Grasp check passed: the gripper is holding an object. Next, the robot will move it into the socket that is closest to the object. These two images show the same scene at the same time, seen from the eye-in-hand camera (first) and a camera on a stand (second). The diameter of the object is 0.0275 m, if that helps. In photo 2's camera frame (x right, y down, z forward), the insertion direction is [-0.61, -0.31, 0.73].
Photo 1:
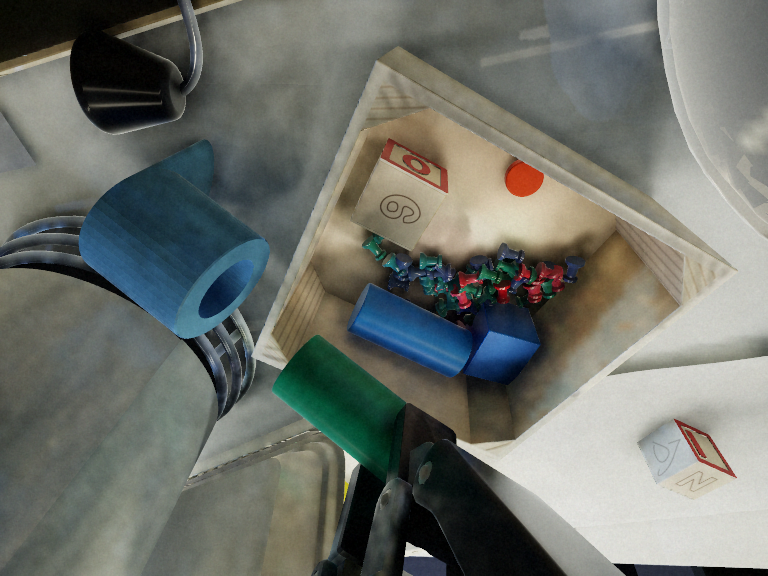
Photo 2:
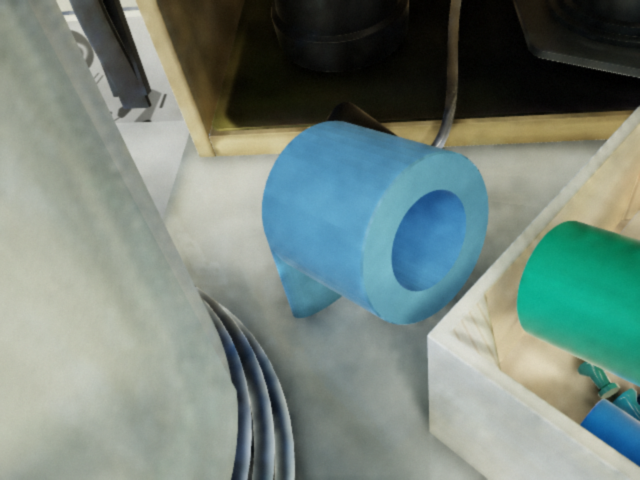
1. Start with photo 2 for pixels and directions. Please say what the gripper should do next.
Shift the object 3.1 mm down in the image and 6.5 mm away from the camera. Then slide it straight in.
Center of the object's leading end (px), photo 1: [295, 362]
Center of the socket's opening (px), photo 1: [227, 289]
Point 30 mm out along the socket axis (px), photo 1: [285, 333]
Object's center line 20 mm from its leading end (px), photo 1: [336, 394]
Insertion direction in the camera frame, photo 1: [-0.80, -0.60, 0.07]
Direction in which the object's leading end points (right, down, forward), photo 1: [-0.80, -0.60, 0.09]
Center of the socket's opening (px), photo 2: [430, 241]
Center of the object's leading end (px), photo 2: [553, 278]
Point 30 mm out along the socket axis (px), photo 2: [521, 279]
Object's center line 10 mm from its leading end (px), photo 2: [594, 294]
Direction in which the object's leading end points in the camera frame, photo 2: [-0.61, -0.29, 0.73]
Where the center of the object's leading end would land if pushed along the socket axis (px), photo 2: [421, 225]
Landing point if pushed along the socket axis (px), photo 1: [214, 298]
